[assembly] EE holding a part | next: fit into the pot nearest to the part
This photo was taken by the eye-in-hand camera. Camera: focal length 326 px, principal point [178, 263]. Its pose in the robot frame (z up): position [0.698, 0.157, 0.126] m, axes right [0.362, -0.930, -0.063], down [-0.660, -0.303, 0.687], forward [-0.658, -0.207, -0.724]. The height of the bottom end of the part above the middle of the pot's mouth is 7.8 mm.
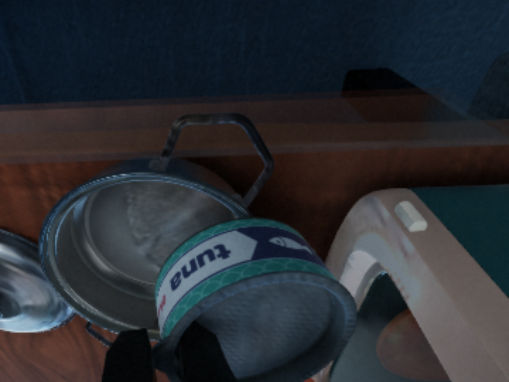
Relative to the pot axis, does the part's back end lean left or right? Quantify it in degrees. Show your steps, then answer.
Leading end at [233, 285]
30 mm back along its center line: [259, 344]
If it were straight, that would be at [238, 350]
The difference has a component of 19.6 px right
At about 2.98 px/mm, that's 19.6 / 2.98 = 6.6 mm
Its back end leans asin(6.6 / 30) = 13° that way, so its leading end points left
=> right, 13°

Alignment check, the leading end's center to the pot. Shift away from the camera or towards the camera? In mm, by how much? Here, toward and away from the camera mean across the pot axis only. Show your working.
Leading end at [233, 285], pot at [155, 277]
Gap along the axis ≈ 7.8 mm
Pushed straight in, it lands at [232, 271]
Its miss has a component of 8.8 px towards the camera
Scale that way ≈ 1.62 px/mm
Offset = 8.8 / 1.62 = 5.4 mm
=> away, 5.4 mm

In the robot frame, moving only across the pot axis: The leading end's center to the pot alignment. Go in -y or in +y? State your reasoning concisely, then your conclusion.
Move right ≈ -33.2 mm, along [0.37, -0.93, 0.00]
Move away from the camera ≈ 5.5 mm, along [-0.93, -0.37, 0.00]
y: -33.2 × -0.93 + 5.5 × -0.37 = 28.8 mm
=> +y

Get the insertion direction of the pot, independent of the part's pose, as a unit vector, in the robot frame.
[0.00, 0.00, -1.00]

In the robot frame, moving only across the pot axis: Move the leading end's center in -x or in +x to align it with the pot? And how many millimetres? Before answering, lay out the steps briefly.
Move right ≈ -33.2 mm, along [0.37, -0.93, 0.00]
Move away from the camera ≈ 5.5 mm, along [-0.93, -0.37, 0.00]
x: -33.2 × 0.37 + 5.5 × -0.93 = -17.4 mm
=> -x, 17.4 mm

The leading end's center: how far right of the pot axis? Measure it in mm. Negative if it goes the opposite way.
33.2

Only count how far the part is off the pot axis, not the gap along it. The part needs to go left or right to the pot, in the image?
Left

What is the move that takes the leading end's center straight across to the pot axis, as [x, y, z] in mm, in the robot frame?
[-17.2, 28.9, 0.0]

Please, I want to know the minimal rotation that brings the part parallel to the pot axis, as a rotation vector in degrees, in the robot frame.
[-10, -10, 0]

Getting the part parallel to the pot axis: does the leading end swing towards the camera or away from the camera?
towards

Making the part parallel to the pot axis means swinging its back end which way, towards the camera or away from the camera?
away

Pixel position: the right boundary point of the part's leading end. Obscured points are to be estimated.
[308, 277]

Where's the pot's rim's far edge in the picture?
[159, 339]

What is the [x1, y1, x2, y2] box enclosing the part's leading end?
[154, 215, 310, 337]

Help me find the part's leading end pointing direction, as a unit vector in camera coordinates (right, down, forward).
[-0.16, -0.61, 0.78]

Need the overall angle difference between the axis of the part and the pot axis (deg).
14°
